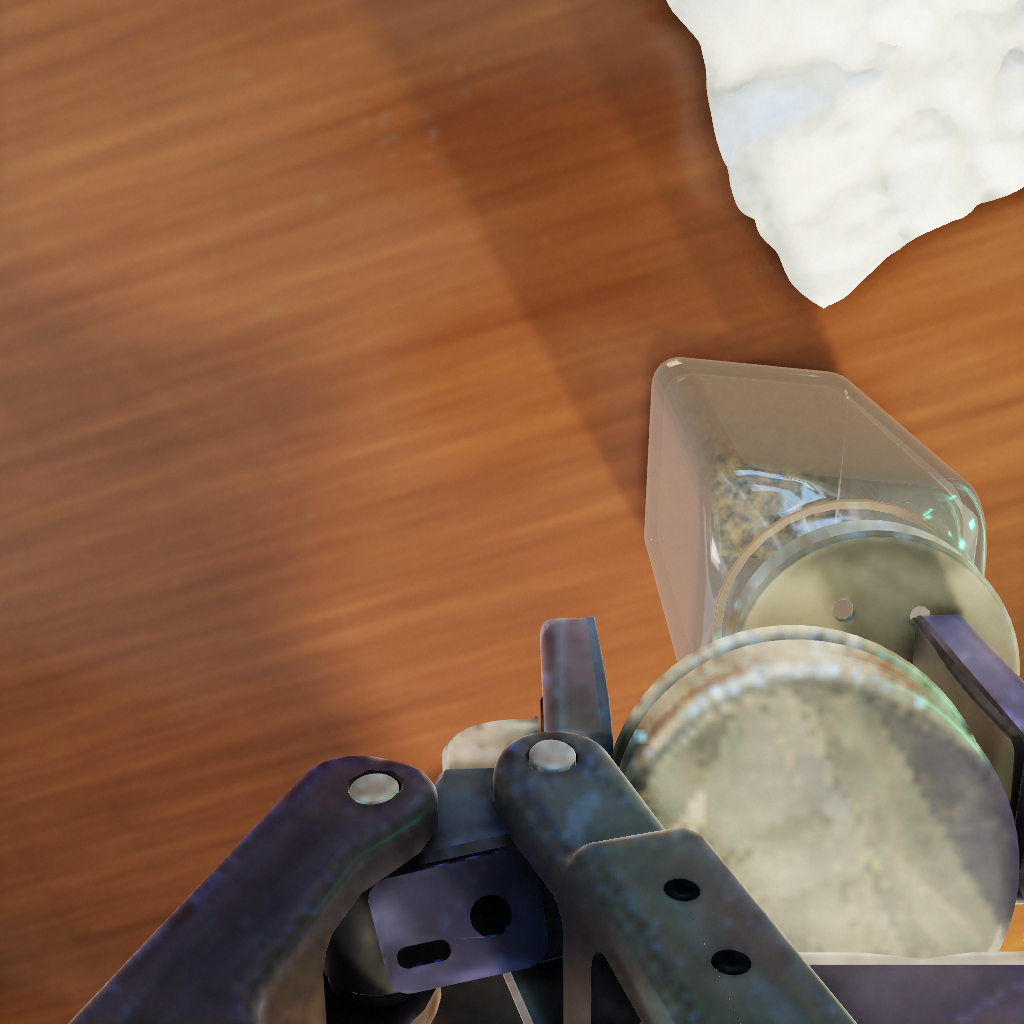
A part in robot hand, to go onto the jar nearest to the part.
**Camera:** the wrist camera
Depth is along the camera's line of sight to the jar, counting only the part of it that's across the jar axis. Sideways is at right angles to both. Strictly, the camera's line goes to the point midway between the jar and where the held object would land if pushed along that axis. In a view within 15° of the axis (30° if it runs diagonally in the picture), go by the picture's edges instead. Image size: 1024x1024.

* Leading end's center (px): (797, 819)
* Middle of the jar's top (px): (873, 679)
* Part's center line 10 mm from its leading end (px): (819, 858)
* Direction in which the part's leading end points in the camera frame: [0.00, -0.18, 0.98]
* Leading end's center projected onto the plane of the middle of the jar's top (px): (748, 710)
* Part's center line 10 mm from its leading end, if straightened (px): (819, 868)
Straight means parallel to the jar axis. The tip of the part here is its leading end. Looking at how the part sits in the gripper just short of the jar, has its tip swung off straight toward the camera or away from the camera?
Its tip has swung 5.9° away from the camera.
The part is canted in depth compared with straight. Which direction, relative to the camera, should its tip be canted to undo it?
Toward the camera
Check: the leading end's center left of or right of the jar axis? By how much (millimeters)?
Left, 17 mm
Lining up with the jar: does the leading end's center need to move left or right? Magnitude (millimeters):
Right, 17 mm
